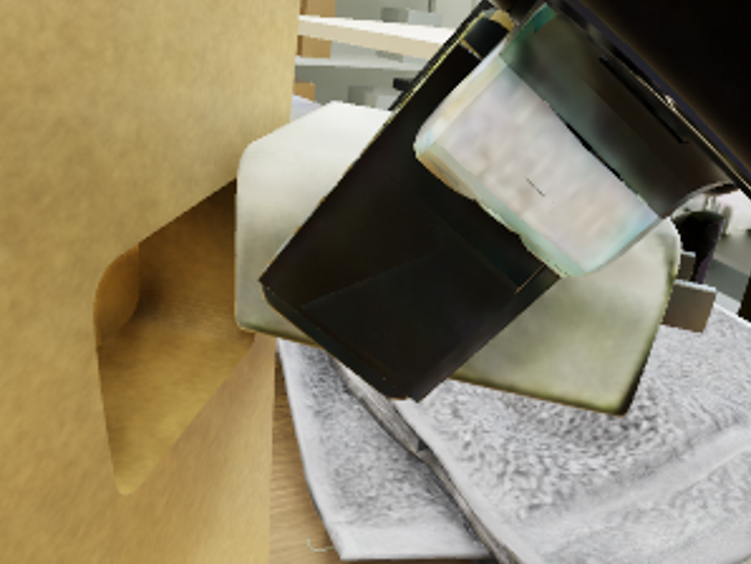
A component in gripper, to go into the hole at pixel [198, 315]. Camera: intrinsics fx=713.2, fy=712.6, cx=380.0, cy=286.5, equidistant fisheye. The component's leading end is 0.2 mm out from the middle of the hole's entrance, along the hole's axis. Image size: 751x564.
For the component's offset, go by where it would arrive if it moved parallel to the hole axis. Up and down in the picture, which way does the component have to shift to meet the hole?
Down
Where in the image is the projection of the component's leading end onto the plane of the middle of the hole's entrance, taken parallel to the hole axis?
[279, 203]
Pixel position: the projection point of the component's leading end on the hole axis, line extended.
[199, 315]
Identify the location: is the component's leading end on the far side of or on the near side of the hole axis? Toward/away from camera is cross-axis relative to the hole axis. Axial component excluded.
Far side
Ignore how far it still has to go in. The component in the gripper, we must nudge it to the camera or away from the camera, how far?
To the camera, 21 mm.
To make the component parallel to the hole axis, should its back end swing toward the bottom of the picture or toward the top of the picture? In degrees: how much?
1° up
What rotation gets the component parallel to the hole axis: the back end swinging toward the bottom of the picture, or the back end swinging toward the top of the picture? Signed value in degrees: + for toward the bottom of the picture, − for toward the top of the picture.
-1
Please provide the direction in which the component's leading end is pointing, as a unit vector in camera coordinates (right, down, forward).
[-0.97, -0.21, 0.14]
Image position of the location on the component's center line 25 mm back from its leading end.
[461, 240]
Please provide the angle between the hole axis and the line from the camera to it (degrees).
68
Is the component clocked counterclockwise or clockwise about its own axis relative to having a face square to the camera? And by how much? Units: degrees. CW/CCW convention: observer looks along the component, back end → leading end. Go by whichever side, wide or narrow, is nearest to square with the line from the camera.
20° counterclockwise
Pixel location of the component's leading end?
[280, 203]
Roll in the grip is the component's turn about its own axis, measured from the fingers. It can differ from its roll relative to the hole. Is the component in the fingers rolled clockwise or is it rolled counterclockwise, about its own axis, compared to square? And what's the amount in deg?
7° clockwise
